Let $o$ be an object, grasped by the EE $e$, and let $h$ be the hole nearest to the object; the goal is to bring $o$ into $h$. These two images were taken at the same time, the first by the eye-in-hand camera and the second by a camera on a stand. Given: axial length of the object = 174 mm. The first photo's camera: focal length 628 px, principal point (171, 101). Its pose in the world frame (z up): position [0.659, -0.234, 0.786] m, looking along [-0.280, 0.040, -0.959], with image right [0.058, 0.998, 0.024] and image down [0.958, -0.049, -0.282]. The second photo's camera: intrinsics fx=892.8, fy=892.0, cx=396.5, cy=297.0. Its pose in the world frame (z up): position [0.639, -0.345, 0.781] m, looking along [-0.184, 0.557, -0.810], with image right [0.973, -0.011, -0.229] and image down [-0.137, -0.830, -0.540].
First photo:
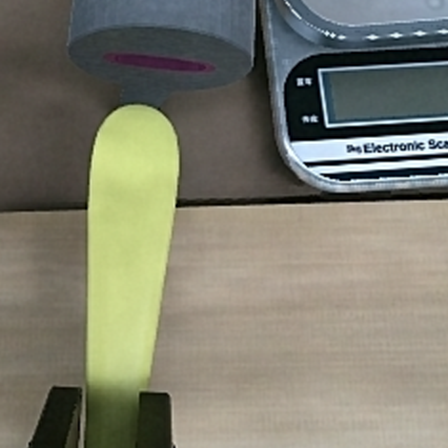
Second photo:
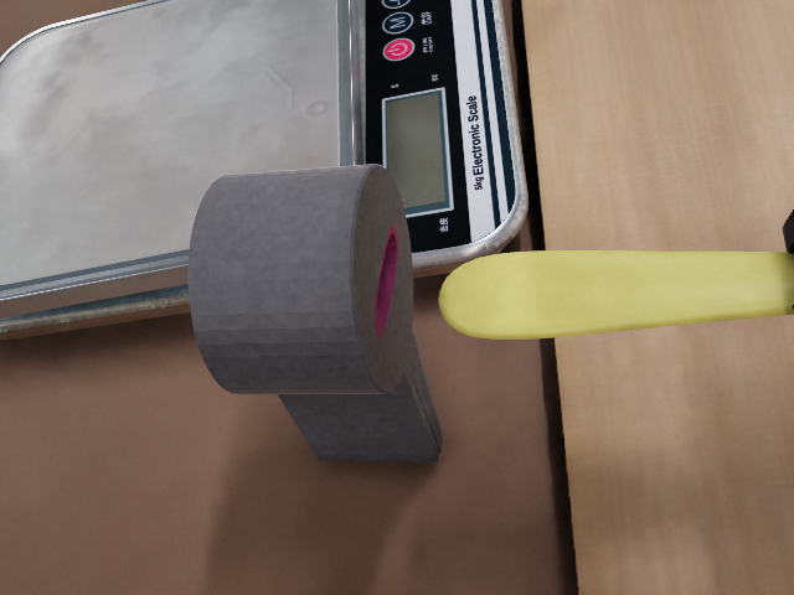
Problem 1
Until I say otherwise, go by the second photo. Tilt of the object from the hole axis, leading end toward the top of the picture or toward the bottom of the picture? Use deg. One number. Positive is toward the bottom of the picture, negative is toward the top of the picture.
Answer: 0

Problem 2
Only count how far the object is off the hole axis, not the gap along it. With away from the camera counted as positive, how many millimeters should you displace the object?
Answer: 1.3 mm

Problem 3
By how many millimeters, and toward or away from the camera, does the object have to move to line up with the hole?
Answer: 1.3 mm away from the camera.

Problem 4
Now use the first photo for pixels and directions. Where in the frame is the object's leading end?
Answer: (140, 105)

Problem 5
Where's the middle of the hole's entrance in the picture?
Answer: (160, 63)

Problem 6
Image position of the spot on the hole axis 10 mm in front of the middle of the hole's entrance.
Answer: (157, 97)

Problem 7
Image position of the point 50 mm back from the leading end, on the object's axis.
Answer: (123, 295)

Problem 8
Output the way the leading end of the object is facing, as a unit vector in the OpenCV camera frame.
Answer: [0.07, -0.95, 0.30]

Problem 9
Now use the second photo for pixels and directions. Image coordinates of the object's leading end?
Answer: (439, 297)

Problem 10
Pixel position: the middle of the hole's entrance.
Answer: (387, 278)

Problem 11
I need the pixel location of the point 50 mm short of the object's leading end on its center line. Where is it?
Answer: (677, 288)

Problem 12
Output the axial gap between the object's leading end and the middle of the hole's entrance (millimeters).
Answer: 12.1 mm

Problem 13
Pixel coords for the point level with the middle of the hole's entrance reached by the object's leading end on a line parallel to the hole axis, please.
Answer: (386, 299)

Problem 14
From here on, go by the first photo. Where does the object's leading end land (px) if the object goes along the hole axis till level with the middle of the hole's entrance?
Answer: (144, 63)

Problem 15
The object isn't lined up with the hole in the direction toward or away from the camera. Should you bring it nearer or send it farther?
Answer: Nearer
